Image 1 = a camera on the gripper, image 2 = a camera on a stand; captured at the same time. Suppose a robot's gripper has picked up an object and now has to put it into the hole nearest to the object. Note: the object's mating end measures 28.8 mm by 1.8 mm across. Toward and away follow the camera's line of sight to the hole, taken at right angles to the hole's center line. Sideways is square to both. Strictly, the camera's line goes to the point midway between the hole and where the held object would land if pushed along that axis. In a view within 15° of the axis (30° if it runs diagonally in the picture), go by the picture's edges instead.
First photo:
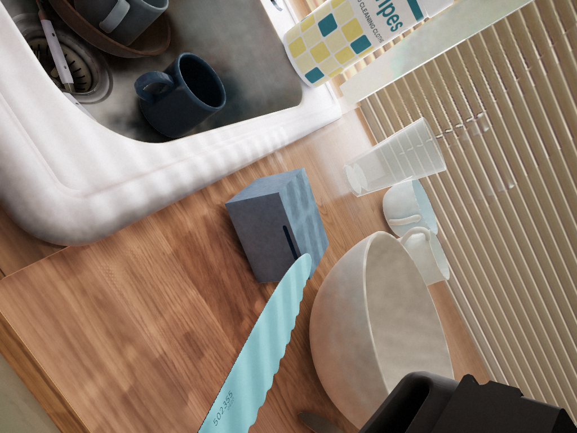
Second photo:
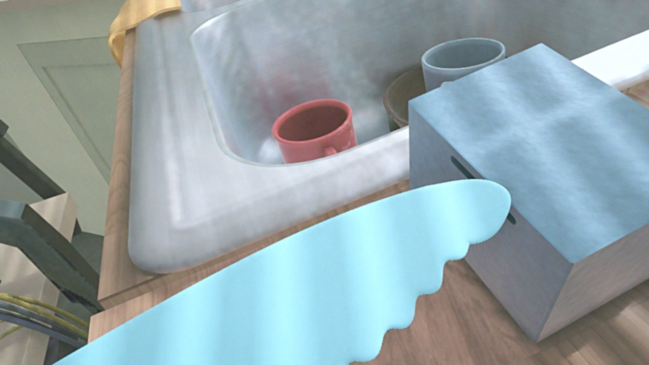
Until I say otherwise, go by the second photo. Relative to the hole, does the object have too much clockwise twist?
Yes.
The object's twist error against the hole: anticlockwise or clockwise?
The twist error is clockwise.
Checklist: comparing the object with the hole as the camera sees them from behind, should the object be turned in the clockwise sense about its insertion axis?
No
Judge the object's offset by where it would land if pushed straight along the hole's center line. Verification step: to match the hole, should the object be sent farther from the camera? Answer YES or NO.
YES
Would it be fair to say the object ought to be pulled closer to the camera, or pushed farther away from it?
pushed
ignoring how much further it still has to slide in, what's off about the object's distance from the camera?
it's too close
